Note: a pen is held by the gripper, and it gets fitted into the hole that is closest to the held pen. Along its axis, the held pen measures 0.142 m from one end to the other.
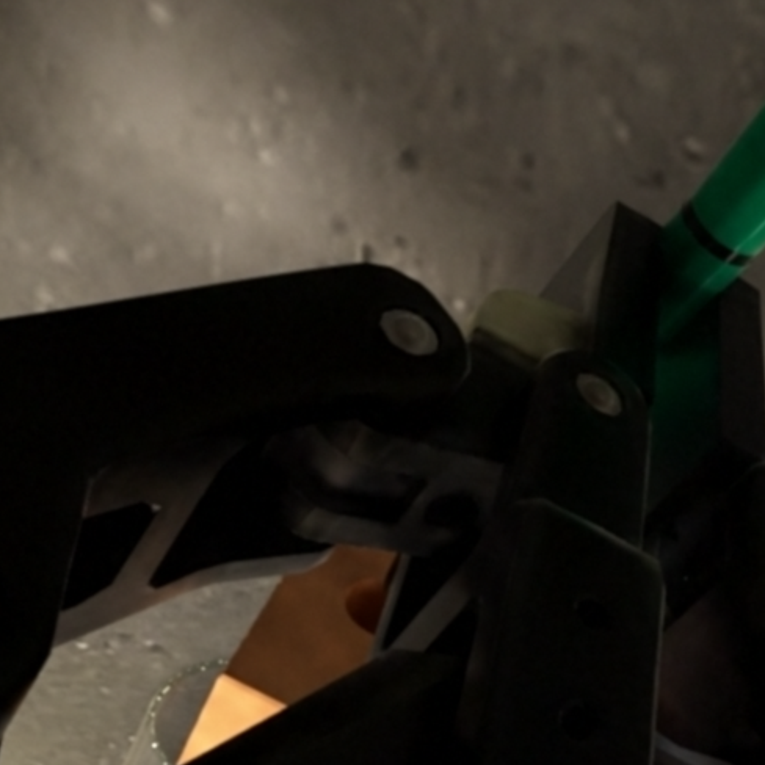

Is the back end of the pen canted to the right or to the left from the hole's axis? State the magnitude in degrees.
8° right
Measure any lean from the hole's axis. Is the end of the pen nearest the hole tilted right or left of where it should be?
left
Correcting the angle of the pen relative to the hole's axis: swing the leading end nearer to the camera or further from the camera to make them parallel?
nearer
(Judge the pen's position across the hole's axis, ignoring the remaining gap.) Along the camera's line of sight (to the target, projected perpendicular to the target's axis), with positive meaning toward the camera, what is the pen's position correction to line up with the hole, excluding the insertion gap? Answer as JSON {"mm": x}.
{"mm": 2.8}
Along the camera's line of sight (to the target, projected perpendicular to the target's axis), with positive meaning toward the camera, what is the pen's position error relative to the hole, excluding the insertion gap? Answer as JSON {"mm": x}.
{"mm": -2.8}
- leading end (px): (392, 588)
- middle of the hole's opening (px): (377, 607)
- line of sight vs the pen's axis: 40°
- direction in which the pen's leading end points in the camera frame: [-0.55, 0.59, 0.59]
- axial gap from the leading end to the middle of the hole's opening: 2.5 mm
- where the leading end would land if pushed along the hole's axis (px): (386, 597)
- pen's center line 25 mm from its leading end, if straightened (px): (449, 491)
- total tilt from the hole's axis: 8°
